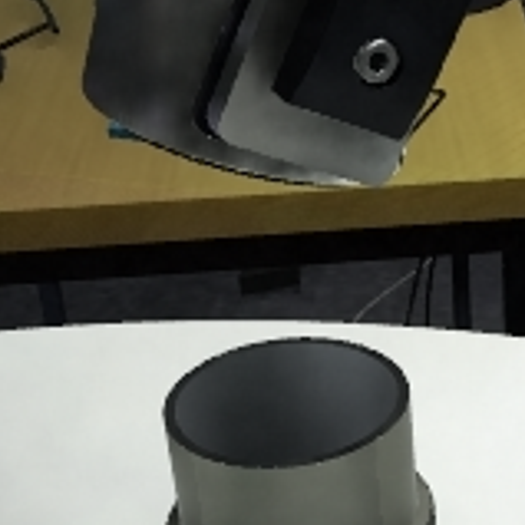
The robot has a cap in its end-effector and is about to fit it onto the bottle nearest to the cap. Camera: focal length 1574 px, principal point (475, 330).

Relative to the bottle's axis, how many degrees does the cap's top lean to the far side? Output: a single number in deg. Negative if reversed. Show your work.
If it were straight, the cap would be seen about 68° from end-on
It's seen about 75° from end-on
Its top leans 75 - 68 = 7° to the far side, so its leading end points to the near side
Final answer: 7

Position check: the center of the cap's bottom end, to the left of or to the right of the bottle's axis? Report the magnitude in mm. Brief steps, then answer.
Leading end at (241, 133), bottle at (286, 398)
Gap along the axis ≈ 35.1 mm
Pushed straight on, it lands at (270, 378)
Its miss has a component of 14.2 px left
Scale that way ≈ 7.67 px/mm
Offset = 14.2 / 7.67 = 1.9 mm
Final answer: 1.9 mm left

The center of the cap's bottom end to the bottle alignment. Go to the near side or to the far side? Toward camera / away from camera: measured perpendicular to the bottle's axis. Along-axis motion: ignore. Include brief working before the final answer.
Leading end at (241, 133), bottle at (286, 398)
Gap along the axis ≈ 35.1 mm
Pushed straight on, it lands at (270, 378)
Its miss has a component of 21.1 px to the far side
Scale that way ≈ 3.97 px/mm
Offset = 21.1 / 3.97 = 5.3 mm
Final answer: Near side

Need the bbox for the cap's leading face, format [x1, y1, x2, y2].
[79, 78, 396, 195]

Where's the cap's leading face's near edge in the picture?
(252, 184)

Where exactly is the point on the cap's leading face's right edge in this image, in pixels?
(395, 169)

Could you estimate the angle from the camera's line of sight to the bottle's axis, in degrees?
58

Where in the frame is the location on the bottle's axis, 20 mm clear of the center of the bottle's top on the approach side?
(271, 261)

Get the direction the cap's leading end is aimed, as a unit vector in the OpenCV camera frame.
[-0.28, 0.90, 0.34]
